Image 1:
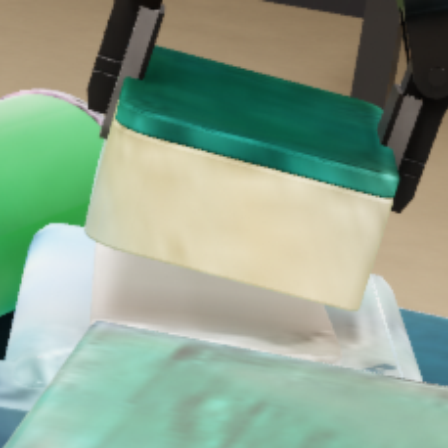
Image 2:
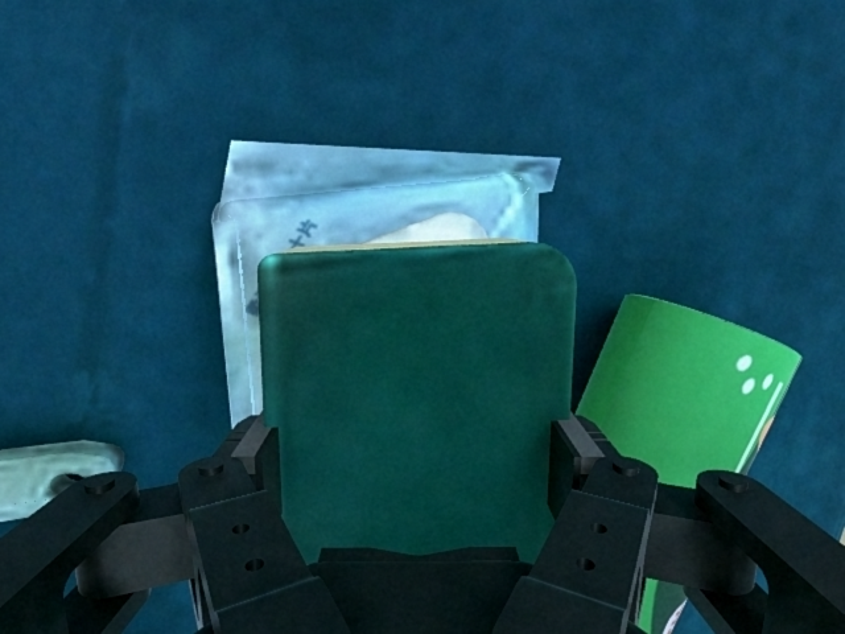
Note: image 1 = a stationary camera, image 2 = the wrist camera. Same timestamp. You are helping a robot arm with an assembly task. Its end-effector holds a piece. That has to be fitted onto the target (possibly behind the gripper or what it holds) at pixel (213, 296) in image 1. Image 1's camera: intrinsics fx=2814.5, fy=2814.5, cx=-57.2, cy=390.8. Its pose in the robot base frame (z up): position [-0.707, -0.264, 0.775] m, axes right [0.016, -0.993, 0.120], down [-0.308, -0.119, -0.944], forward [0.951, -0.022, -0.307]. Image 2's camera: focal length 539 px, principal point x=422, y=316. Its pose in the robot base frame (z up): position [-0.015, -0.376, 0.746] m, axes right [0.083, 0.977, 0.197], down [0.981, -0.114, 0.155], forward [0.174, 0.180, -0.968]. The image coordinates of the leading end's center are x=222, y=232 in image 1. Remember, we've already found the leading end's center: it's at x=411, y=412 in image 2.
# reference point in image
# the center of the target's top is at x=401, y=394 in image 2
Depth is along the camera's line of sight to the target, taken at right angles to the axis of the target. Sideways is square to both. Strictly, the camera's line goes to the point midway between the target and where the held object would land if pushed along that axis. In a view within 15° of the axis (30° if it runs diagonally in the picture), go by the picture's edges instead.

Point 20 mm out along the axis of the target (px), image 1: x=224, y=226
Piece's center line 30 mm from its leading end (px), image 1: x=253, y=128
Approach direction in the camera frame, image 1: [-0.12, 0.94, 0.31]
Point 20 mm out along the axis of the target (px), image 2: x=411, y=413
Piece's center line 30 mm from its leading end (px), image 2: x=417, y=453
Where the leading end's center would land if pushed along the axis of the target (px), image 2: x=401, y=395
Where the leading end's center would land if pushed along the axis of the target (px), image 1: x=212, y=295

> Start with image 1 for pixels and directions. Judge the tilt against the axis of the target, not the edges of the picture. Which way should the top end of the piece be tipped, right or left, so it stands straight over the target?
It should be tipped left.

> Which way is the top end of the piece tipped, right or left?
It's tipped right.

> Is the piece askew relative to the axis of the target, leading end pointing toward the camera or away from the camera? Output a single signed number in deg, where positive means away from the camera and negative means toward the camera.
-1

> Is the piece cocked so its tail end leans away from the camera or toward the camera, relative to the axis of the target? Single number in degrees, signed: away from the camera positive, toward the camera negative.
1

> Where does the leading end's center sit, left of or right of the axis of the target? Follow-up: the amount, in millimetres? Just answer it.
0 mm

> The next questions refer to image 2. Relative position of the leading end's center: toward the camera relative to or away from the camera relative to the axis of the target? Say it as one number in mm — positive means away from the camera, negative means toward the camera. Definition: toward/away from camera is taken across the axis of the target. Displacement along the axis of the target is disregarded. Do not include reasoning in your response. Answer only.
0
